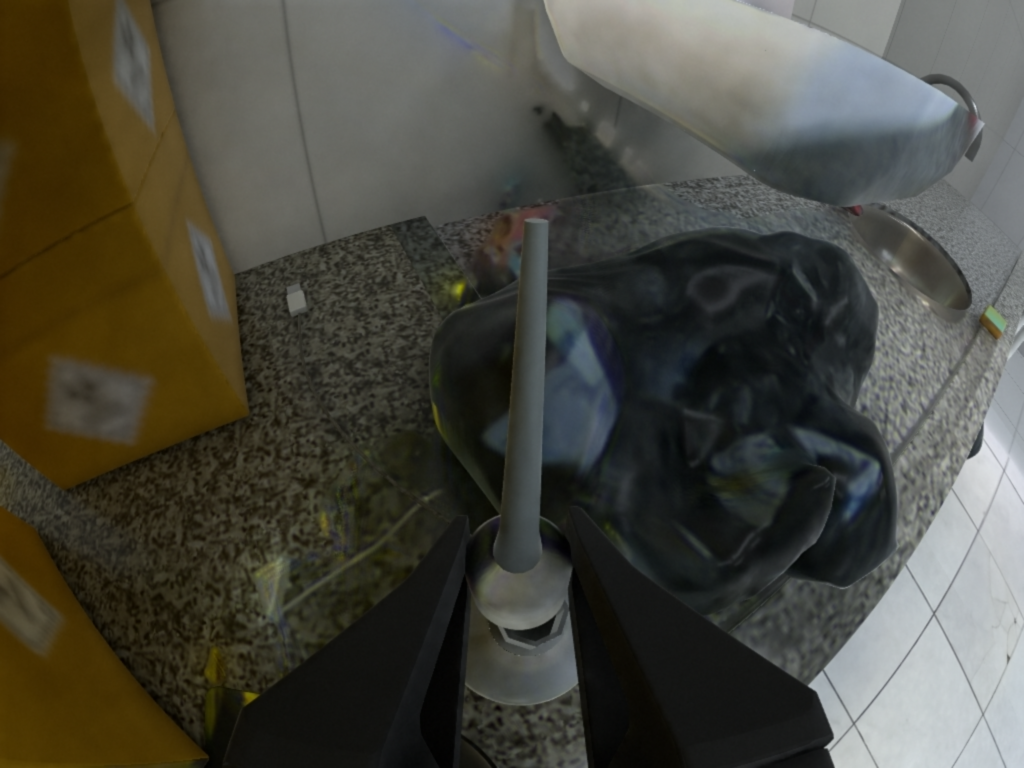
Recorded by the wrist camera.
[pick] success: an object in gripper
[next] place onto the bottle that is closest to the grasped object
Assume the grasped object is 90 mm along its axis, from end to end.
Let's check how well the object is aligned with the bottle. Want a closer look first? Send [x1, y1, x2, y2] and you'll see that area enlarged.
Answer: [410, 420, 680, 690]
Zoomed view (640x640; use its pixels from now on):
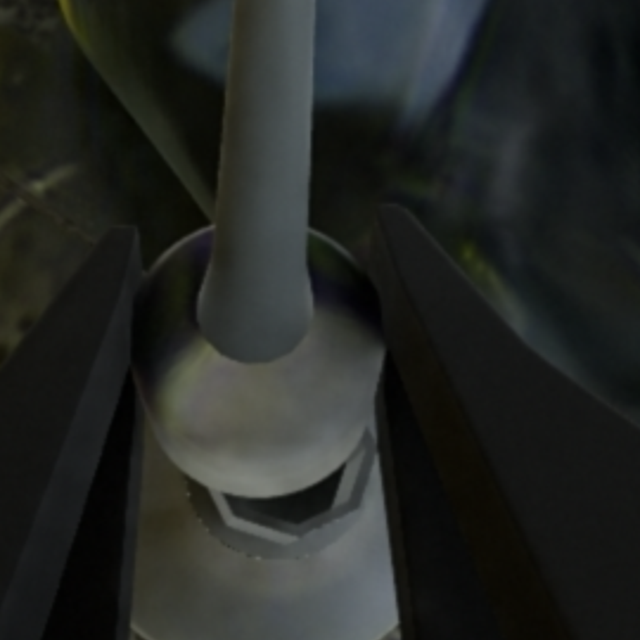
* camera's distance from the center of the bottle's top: 13.1 cm
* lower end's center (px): (258, 389)
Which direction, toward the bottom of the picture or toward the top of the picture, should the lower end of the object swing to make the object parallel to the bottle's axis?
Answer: up
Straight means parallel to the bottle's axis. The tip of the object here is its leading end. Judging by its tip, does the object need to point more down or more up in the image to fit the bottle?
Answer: up
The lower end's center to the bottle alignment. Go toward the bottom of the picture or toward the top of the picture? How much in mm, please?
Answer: 6.3 mm down
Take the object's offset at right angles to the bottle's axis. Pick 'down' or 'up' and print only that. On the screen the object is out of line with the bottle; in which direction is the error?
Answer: up
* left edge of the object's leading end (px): (145, 390)
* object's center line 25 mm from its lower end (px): (255, 303)
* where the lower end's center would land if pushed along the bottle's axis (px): (254, 401)
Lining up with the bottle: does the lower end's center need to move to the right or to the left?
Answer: right
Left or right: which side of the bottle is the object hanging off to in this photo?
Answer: left
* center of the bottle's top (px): (292, 454)
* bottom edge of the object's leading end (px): (259, 497)
